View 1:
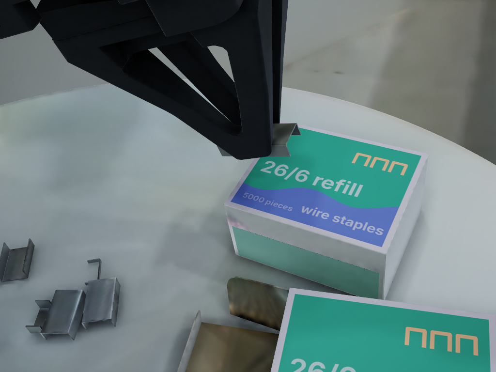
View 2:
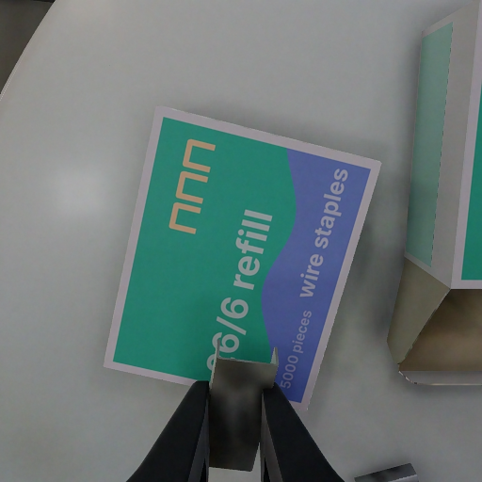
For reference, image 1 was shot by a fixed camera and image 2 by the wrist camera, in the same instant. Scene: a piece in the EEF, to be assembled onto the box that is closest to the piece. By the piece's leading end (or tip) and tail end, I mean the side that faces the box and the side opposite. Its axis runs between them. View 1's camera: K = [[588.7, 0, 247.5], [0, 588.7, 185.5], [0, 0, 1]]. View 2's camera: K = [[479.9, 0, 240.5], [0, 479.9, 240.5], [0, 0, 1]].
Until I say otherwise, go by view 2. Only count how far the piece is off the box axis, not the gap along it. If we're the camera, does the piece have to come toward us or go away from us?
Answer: toward us

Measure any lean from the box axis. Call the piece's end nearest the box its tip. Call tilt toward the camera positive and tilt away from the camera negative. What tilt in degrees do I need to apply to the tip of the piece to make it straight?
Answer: -13.5°

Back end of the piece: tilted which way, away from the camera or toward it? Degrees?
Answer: Away from the camera, 13.5°

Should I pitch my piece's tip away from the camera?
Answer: Yes.

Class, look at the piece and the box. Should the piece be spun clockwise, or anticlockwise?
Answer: clockwise

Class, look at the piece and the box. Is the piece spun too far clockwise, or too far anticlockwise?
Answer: anticlockwise
